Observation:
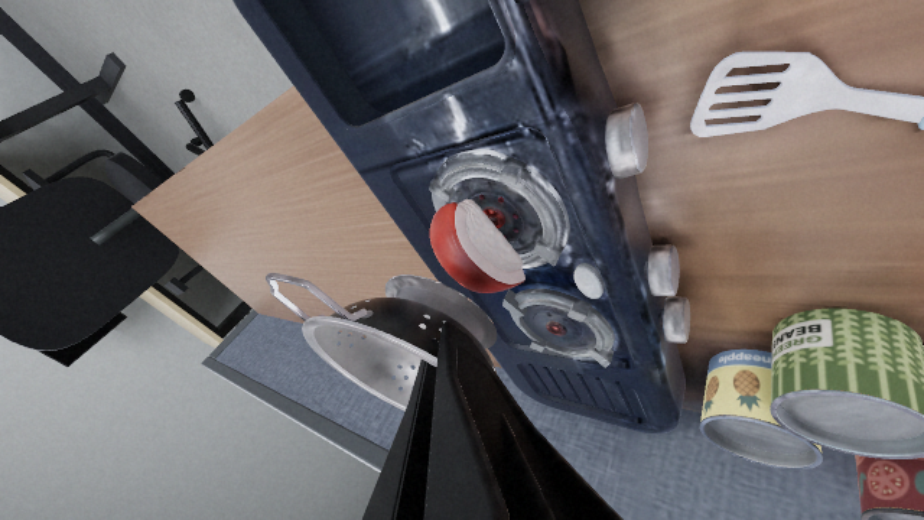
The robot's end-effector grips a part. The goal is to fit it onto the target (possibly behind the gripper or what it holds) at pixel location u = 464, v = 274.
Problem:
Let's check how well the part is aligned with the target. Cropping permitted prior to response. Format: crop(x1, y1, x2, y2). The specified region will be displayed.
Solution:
crop(350, 250, 540, 440)
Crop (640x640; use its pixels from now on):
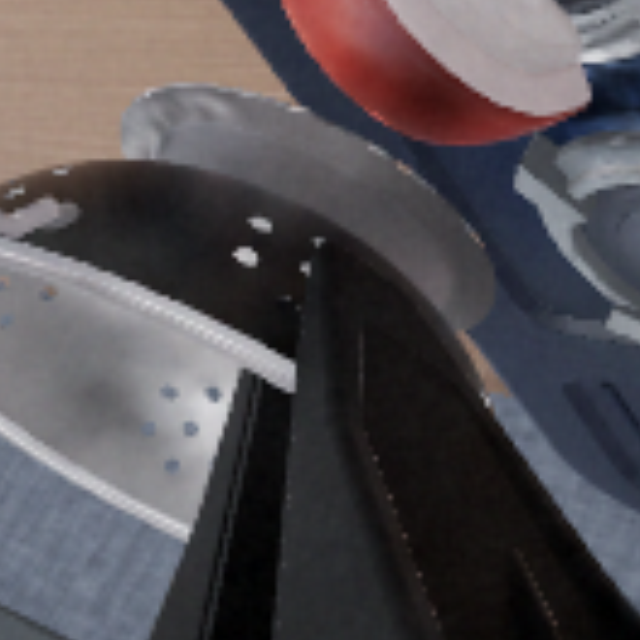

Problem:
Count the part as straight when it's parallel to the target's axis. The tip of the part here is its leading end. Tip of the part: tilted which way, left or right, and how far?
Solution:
4.3° to the left

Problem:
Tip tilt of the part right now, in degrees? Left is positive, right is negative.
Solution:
+4.3°

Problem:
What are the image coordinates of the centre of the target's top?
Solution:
(388, 81)

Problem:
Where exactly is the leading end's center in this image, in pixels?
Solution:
(304, 215)

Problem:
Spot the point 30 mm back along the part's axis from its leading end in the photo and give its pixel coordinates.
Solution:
(208, 399)

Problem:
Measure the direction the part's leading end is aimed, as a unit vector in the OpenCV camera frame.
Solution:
[0.39, -0.74, 0.55]
